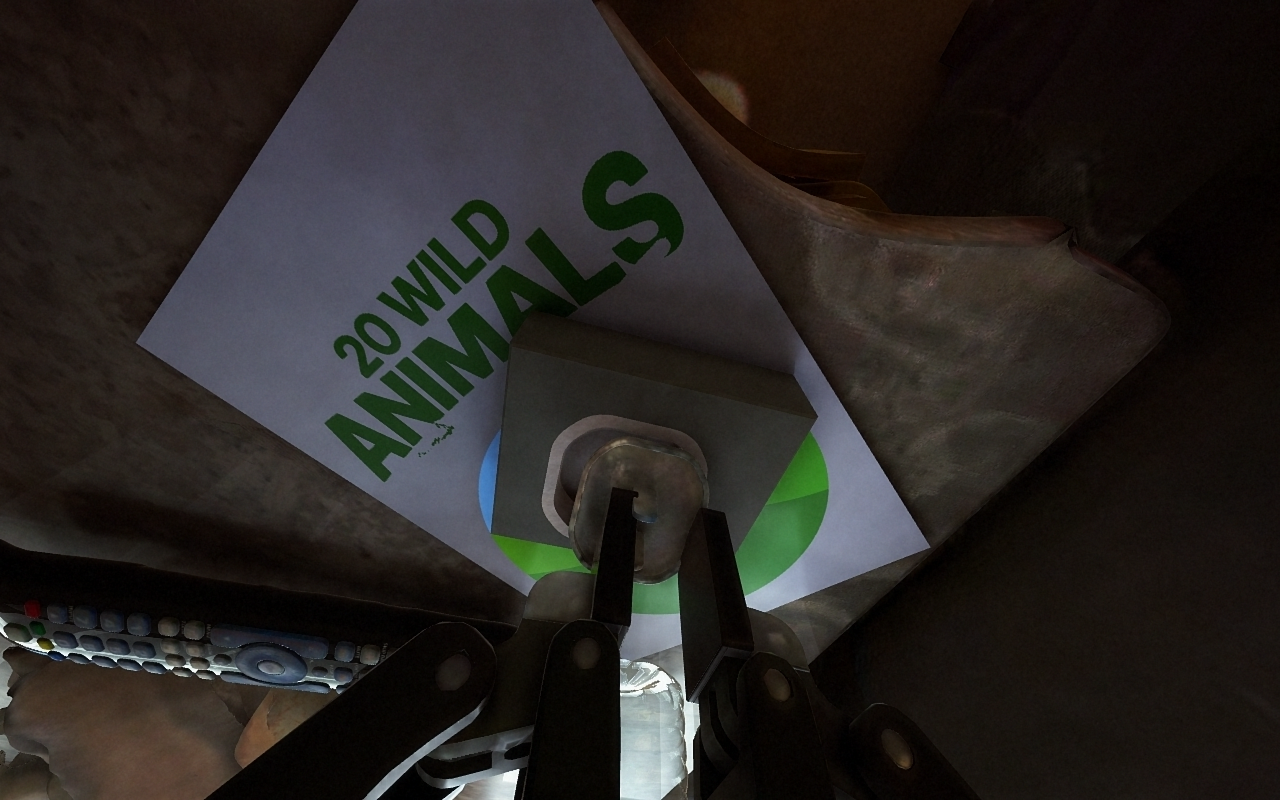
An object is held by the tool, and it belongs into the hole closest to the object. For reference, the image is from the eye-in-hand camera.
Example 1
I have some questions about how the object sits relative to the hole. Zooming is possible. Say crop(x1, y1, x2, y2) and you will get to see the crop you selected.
crop(470, 370, 740, 640)
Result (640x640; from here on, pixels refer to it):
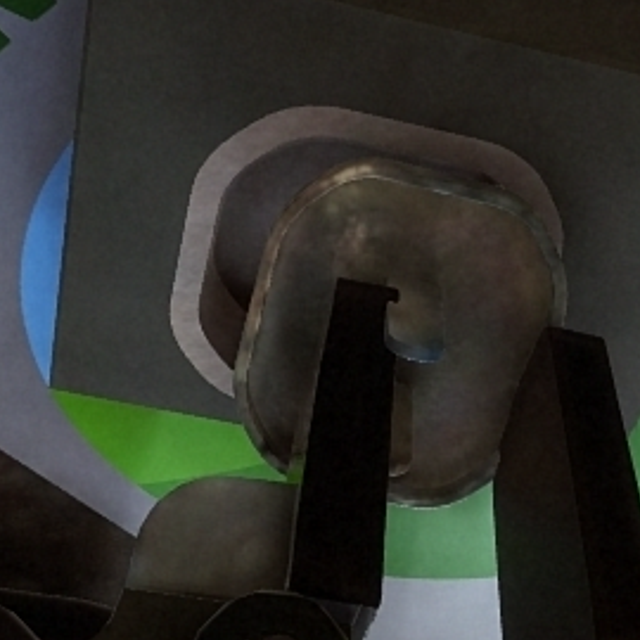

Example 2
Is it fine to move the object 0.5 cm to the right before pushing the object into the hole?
No. That move goes the wrong way. Tilt the object's tail end 20° away from the viewer, pivoting on its leading end. Shift the object 0.5 cm to the left. Then slide it straight in.

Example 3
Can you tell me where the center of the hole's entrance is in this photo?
[359, 286]

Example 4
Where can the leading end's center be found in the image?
[398, 330]

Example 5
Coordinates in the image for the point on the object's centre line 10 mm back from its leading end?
[398, 375]

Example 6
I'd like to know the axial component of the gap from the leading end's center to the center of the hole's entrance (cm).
0.7

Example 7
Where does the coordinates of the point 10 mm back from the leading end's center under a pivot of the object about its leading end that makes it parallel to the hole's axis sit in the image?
[395, 401]

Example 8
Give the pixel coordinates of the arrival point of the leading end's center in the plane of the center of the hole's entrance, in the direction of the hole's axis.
[400, 285]

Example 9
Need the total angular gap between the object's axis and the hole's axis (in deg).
20
